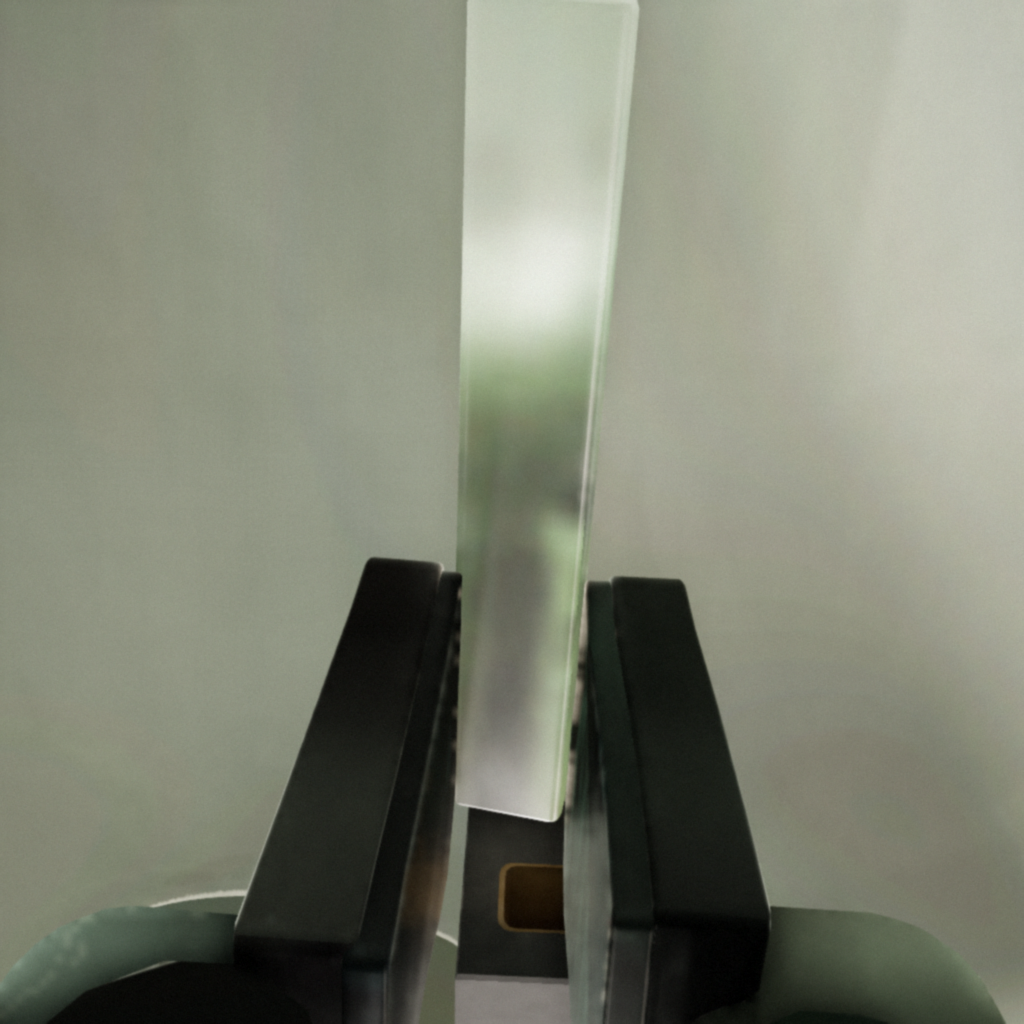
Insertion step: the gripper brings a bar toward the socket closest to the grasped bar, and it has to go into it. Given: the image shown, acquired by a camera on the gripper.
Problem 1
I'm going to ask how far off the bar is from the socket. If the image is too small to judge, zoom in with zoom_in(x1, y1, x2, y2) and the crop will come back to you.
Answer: zoom_in(260, 474, 810, 1024)
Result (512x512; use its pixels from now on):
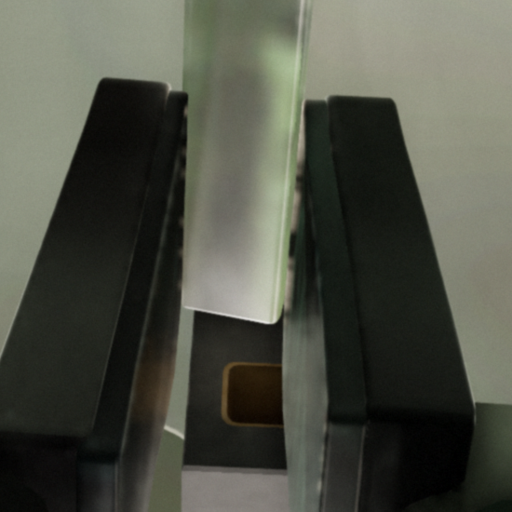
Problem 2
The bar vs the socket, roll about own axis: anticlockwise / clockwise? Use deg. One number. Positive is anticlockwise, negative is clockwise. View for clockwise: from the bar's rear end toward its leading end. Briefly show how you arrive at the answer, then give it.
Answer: Across its leading end, its midline runs from [182, 289] to [283, 308]
Matched to the socket, that would run from [181, 296] to [283, 301]
So it's rolled about 11° clockwise
=> -11
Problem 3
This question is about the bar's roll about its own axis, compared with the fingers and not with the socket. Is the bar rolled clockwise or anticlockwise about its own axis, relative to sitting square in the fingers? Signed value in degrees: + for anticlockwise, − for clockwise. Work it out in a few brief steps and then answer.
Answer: Across its leading end, its midline runs from [182, 289] to [283, 308]
Square in the fingers, that would run from [181, 296] to [283, 301]
So it's rolled about 11° clockwise
=> -11
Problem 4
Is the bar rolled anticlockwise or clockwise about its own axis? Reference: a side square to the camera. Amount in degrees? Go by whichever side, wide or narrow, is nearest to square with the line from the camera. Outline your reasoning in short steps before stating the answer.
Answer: Across its leading end, its midline runs from [182, 289] to [283, 308]
Square to the camera, that would run from [181, 295] to [283, 302]
So it's rolled about 10° clockwise
=> clockwise, 10°
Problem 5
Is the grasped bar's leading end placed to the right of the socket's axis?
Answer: no
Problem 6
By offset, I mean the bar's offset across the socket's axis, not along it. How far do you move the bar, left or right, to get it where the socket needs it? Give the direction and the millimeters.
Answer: 5.4 mm right
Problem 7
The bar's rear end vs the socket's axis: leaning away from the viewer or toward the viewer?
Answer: away
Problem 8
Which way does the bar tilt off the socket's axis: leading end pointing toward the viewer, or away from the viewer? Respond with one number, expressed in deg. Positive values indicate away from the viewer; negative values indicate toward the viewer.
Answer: -4
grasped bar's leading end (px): [232, 299]
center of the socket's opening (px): [283, 395]
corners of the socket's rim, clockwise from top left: [228, 364], [337, 369], [341, 427], [226, 422]
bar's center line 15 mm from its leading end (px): [240, 164]
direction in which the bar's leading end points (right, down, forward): [-0.04, 0.87, 0.49]
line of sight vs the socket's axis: 37°
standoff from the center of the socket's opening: 12.9 mm
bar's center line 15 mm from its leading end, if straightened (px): [238, 171]
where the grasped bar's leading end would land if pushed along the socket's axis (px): [228, 390]
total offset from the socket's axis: 5.4 mm
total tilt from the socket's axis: 4°
